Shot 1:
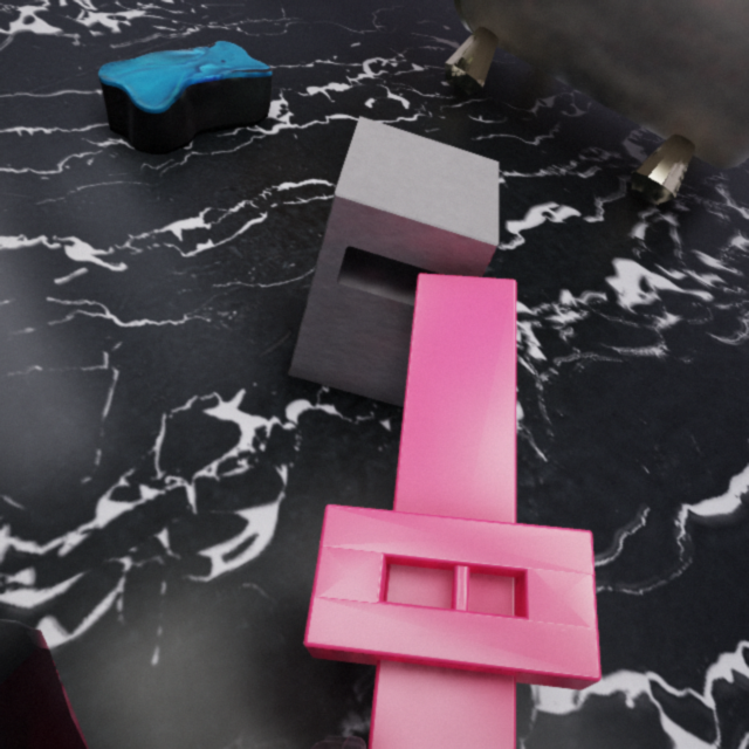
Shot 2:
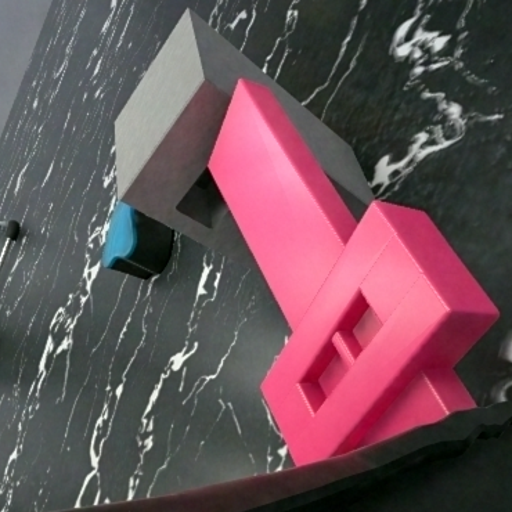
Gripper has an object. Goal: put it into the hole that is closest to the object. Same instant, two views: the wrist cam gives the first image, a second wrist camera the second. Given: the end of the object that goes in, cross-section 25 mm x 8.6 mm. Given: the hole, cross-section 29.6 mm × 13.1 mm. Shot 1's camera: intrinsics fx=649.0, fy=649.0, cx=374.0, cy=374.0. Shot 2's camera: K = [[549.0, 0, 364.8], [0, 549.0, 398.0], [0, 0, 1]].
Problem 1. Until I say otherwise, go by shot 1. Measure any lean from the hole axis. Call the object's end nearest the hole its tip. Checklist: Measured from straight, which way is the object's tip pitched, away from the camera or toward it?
The tip is pitched 11.7° toward the camera.
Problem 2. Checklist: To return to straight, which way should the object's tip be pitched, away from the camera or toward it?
The tip should be pitched 11.7° away from the camera.
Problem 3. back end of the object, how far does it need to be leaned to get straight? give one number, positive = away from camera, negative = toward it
-11.7°
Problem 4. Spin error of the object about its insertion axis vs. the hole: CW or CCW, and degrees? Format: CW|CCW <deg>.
CCW 15.7
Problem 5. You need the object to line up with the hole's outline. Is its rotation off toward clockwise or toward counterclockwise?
It's off toward counterclockwise.
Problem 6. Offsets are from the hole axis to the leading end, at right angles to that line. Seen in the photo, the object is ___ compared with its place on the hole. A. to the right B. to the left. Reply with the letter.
A
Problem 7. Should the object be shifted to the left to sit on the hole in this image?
Yes
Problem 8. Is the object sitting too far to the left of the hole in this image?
No
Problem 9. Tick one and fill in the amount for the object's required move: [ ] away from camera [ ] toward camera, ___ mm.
Away from camera, 4 mm
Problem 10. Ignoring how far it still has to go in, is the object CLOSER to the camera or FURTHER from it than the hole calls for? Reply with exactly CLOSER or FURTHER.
CLOSER
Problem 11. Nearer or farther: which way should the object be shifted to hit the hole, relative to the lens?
Farther
